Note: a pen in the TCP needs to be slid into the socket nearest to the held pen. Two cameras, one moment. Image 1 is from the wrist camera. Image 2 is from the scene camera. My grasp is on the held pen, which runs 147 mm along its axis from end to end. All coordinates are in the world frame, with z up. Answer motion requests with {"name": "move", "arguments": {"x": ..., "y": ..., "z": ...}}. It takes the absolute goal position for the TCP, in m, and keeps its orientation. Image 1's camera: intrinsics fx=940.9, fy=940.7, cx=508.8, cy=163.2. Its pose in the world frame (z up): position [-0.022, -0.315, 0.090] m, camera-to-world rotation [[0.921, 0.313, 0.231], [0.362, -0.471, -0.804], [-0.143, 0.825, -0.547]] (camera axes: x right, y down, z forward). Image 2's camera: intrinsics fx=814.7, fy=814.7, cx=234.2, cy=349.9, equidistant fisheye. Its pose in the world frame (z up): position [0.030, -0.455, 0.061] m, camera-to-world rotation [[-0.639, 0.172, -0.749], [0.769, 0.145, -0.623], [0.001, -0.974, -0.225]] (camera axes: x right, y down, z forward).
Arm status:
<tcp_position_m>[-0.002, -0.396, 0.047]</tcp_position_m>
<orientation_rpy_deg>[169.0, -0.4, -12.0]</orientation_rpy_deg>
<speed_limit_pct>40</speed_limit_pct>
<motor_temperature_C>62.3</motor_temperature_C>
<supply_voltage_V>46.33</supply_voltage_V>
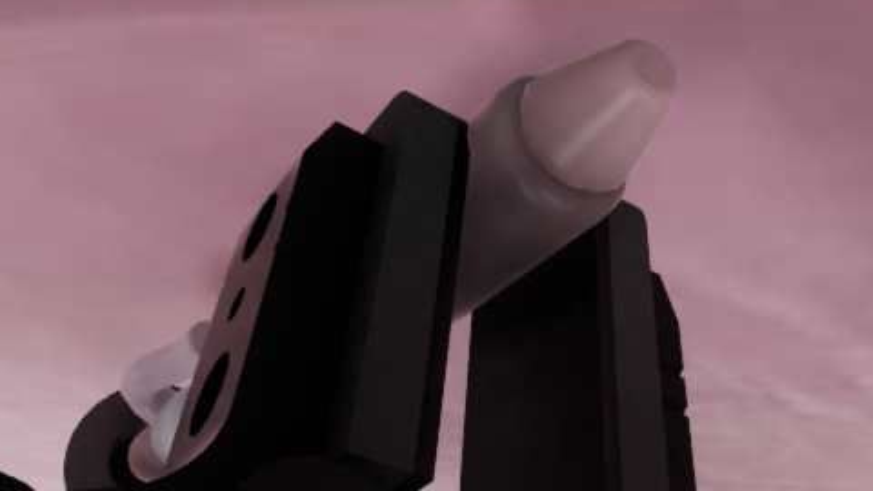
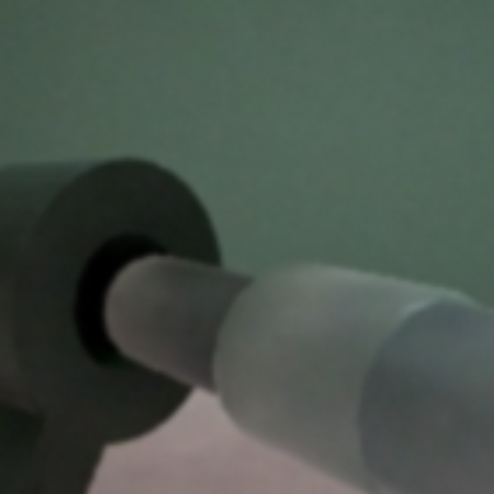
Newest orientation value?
[169.0, -0.4, -12.0]

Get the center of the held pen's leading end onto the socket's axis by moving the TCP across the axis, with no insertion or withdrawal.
{"name": "move", "arguments": {"x": -0.003, "y": -0.396, "z": 0.047}}
